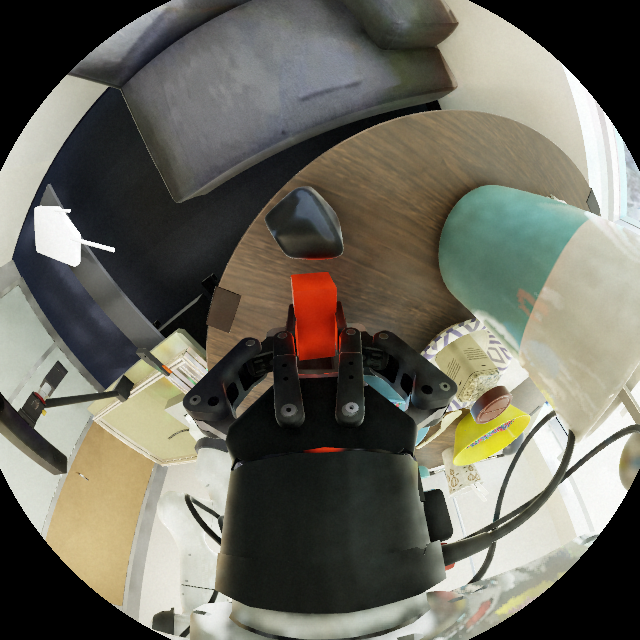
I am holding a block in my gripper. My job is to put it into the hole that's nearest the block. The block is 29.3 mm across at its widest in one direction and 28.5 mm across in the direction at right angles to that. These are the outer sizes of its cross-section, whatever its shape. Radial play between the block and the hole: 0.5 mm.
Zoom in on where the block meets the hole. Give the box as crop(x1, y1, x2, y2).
crop(260, 260, 390, 390)
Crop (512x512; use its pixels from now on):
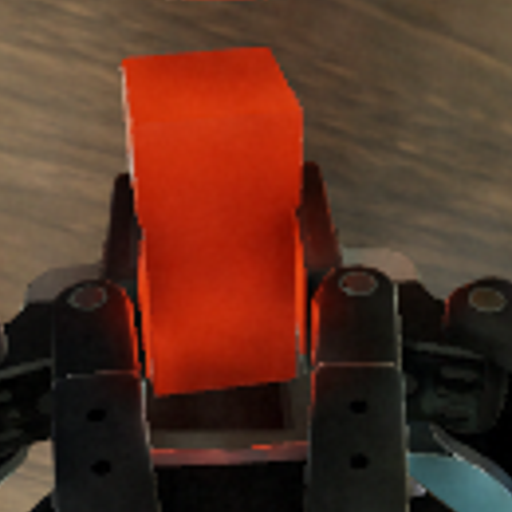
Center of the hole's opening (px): (215, 378)
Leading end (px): (215, 343)
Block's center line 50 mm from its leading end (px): (207, 127)
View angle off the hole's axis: 48°
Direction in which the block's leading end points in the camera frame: [0.02, 0.84, 0.55]
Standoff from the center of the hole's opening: 0.2 cm
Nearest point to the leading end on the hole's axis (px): (215, 371)
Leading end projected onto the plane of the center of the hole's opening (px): (215, 350)
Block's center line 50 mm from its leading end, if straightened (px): (222, 128)
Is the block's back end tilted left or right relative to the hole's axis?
Left
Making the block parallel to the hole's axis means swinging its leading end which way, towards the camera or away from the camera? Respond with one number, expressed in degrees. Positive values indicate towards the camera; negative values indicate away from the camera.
0
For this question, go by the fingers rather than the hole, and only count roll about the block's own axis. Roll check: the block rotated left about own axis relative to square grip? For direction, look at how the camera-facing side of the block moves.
No
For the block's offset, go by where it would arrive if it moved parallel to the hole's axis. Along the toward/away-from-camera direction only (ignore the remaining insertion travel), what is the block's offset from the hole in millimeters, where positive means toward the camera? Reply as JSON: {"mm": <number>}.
{"mm": -9}
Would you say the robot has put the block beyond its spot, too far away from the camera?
Yes
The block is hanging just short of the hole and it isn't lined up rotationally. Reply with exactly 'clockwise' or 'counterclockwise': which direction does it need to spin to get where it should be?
clockwise
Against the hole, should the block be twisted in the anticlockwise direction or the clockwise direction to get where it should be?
clockwise
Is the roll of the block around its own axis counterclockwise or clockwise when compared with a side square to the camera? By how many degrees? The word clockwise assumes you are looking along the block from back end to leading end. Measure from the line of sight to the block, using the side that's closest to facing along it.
Counterclockwise, 7°
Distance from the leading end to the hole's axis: 0.9 cm
